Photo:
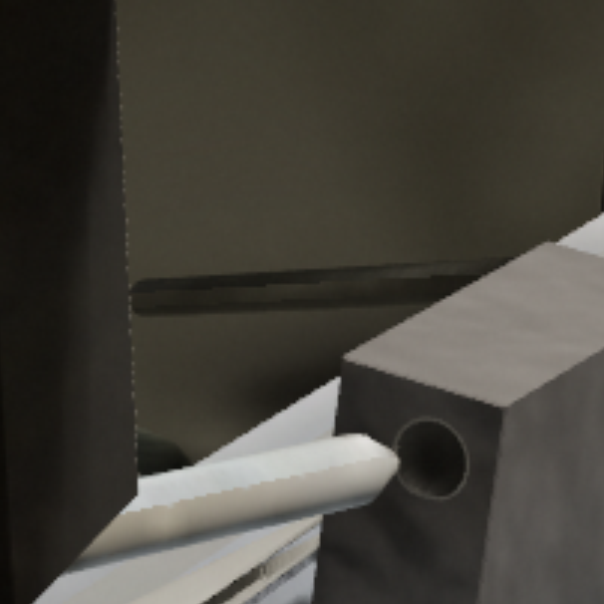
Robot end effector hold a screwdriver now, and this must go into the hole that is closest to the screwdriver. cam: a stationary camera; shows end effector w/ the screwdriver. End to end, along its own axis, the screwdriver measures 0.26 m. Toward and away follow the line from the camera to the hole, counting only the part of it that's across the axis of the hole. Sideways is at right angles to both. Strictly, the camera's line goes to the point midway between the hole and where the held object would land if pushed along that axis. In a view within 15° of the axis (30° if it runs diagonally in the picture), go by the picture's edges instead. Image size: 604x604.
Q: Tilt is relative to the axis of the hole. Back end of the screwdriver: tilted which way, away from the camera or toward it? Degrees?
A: Toward the camera, 6.8°
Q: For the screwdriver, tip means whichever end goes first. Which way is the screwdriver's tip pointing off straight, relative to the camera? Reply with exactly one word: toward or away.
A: away
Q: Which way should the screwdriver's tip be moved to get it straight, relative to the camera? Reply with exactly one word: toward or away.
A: toward
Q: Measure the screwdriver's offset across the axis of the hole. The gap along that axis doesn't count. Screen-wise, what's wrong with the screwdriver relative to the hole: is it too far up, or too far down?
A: It's too far up on the screen.
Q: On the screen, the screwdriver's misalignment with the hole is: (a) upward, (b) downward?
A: (a) upward
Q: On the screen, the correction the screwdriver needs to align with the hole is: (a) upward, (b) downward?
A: (b) downward
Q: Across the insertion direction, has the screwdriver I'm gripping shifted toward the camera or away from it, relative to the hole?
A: It has shifted toward the camera.
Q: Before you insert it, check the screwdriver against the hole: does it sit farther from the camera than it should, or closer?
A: Closer
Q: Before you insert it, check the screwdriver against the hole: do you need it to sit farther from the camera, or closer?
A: Farther
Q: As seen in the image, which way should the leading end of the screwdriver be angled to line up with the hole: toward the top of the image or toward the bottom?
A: top
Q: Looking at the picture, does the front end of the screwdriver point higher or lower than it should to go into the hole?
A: lower
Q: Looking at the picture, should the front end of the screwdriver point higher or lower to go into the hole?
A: higher
